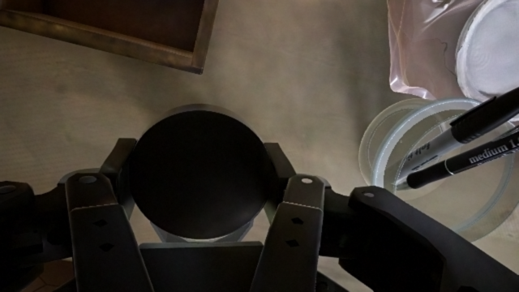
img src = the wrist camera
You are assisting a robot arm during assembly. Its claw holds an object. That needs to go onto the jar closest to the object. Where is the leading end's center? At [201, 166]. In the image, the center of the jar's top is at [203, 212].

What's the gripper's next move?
Move the object 24.2 mm away from the viewer. Then guide it straight on.
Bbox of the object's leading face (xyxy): [133, 103, 266, 223]
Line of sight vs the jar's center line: 28.0°
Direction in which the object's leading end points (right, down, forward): [-0.15, -0.32, 0.93]
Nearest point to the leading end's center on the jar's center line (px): [203, 221]
